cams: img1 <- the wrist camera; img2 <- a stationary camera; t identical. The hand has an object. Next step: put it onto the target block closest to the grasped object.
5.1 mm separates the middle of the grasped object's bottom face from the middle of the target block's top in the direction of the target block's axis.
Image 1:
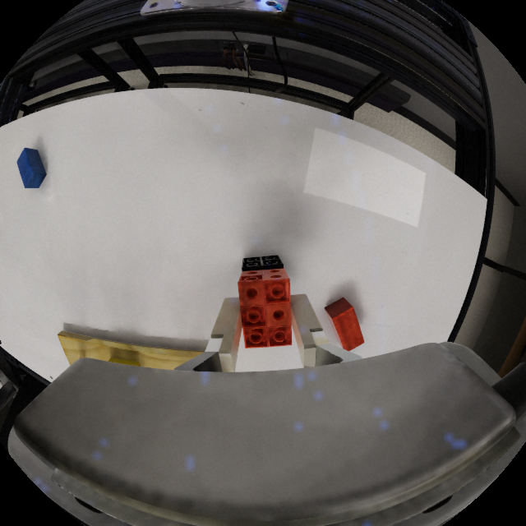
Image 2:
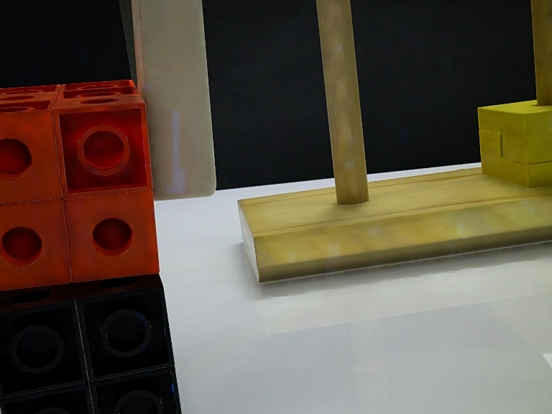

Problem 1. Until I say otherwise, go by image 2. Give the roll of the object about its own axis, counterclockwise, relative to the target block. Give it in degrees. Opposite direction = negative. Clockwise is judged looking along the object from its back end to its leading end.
-1
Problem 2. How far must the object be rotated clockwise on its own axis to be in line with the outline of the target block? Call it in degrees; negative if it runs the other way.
-1
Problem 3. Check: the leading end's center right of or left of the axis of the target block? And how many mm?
right, 0.5 mm
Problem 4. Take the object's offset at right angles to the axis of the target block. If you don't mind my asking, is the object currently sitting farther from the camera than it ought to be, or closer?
farther
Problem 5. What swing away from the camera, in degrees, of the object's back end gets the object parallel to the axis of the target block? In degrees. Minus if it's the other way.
+5
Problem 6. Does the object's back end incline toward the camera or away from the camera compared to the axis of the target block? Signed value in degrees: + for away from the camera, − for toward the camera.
-5
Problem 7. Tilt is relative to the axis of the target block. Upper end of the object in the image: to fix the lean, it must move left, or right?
left
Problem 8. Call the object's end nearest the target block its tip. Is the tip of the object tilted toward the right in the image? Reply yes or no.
no
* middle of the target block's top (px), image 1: [265, 294]
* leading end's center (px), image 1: [265, 299]
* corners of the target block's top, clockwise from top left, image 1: [241, 267], [283, 263], [286, 318], [247, 322]
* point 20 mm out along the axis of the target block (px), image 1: [266, 303]
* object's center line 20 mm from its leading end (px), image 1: [265, 307]
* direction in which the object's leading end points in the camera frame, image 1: [-0.01, -0.17, 0.98]
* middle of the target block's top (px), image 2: [76, 269]
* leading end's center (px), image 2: [74, 247]
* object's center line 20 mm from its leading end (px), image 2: [65, 169]
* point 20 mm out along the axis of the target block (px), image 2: [63, 191]
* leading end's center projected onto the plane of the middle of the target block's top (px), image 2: [77, 266]
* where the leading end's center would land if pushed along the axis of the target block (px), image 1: [265, 297]
